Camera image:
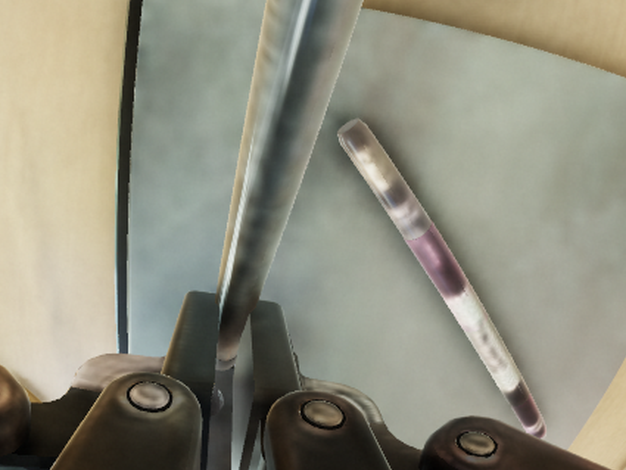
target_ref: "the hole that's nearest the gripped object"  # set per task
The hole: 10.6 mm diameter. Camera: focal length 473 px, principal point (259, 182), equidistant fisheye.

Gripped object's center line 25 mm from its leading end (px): (229, 324)
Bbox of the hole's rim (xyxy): [186, 385, 223, 417]

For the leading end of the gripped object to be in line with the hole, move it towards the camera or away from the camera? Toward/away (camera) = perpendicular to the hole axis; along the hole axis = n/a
Towards

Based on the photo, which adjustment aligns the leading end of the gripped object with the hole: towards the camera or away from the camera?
Towards
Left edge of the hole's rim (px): (186, 402)
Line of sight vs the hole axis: 28°
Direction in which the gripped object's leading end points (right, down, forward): [-0.14, 0.60, 0.79]

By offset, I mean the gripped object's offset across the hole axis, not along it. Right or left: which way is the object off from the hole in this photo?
It's off to the right.

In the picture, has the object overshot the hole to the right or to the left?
It has overshot to the right.
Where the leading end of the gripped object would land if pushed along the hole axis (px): (223, 391)

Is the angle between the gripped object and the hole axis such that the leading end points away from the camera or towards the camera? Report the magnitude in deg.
18° away

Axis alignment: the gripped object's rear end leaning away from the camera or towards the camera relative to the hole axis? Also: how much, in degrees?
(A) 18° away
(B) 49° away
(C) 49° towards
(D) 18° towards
D
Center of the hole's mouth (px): (204, 400)
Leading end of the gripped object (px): (221, 356)

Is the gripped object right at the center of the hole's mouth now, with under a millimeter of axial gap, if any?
No
